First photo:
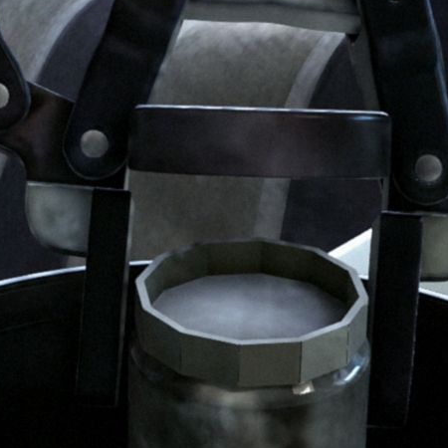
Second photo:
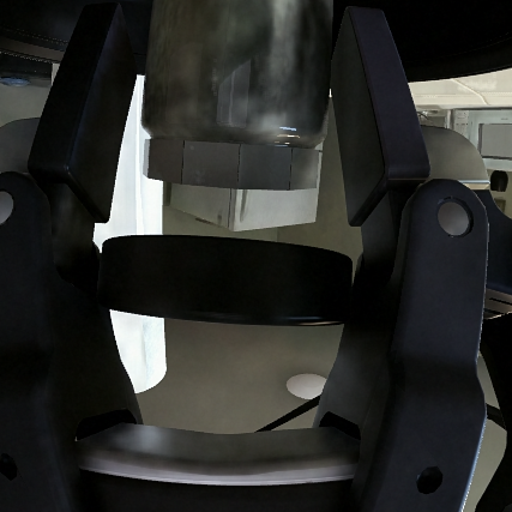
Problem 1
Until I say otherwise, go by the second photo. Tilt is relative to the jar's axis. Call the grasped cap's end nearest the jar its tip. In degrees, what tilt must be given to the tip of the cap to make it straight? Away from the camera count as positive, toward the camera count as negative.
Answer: -23°
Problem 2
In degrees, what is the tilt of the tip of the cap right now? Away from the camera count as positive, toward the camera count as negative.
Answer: +23°
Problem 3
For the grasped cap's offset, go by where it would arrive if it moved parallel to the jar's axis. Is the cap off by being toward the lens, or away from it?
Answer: Toward the lens, 17.8 mm.
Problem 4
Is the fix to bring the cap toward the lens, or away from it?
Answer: Away from the lens, 17.8 mm.
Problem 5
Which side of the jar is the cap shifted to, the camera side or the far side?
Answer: The camera side, 17.8 mm.
